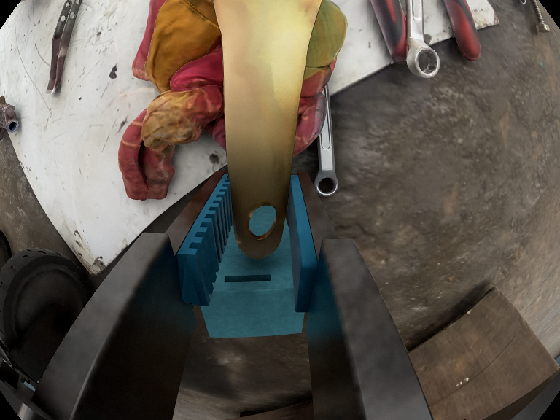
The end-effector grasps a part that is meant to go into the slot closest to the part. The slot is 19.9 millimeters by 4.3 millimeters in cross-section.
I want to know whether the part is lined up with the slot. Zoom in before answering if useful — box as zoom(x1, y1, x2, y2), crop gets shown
zoom(140, 90, 390, 340)
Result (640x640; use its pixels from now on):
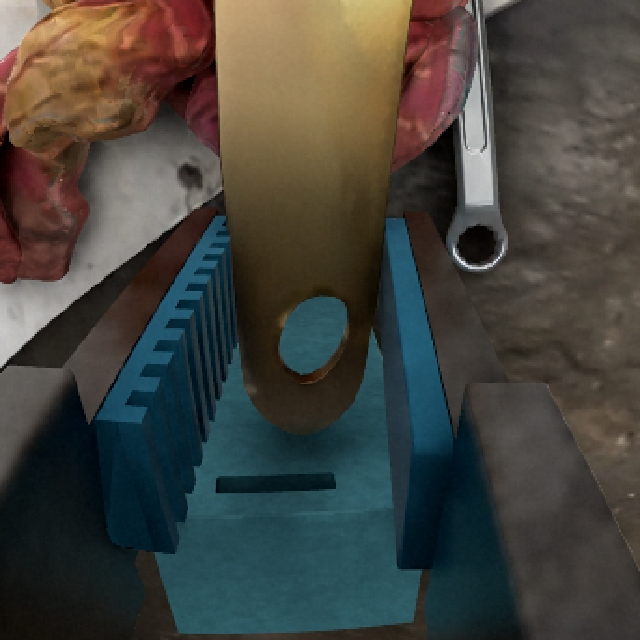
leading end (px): (303, 430)
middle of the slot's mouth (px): (275, 483)
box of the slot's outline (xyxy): [215, 472, 336, 493]
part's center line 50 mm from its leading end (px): (303, 109)
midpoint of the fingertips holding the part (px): (309, 264)
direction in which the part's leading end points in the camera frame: [-0.04, 0.90, 0.44]
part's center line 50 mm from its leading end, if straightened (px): (299, 108)
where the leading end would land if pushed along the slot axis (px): (304, 472)
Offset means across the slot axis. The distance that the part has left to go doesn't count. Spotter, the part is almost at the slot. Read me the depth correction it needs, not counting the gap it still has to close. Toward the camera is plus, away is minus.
+2 mm
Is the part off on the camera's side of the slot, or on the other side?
the other side
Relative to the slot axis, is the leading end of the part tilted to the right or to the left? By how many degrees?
left, 0.5°
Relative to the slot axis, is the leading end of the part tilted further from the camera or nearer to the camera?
further
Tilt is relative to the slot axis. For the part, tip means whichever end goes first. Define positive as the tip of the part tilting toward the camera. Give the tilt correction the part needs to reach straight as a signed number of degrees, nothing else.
1.7
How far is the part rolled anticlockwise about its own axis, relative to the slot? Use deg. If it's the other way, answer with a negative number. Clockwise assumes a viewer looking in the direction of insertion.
1.5
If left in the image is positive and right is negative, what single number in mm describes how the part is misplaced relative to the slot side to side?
-5 mm
